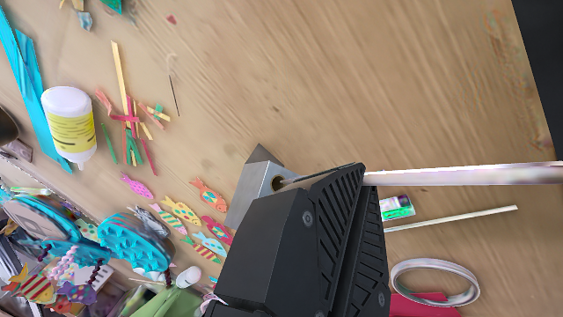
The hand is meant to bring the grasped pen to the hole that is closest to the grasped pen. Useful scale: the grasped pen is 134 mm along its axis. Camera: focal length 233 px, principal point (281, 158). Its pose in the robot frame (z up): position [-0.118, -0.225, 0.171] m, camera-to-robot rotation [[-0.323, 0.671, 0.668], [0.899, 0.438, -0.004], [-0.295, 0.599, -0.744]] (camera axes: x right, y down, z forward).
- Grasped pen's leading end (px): (281, 181)
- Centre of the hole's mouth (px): (278, 184)
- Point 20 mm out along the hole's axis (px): (295, 184)
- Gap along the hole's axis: 0.8 mm
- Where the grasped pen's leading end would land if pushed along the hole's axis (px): (280, 181)

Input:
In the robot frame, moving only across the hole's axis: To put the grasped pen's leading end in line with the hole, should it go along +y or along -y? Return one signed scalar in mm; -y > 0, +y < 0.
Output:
0.6

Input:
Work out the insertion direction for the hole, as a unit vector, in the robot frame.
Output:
[0.79, -0.47, -0.40]

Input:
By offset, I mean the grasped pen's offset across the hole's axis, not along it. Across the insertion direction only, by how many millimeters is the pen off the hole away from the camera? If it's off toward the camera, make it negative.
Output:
+1.8 mm

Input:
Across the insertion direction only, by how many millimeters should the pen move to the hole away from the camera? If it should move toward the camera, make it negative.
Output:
-1.8 mm

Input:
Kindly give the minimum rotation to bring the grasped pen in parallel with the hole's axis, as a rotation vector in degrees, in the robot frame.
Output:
[0, 1, 0]
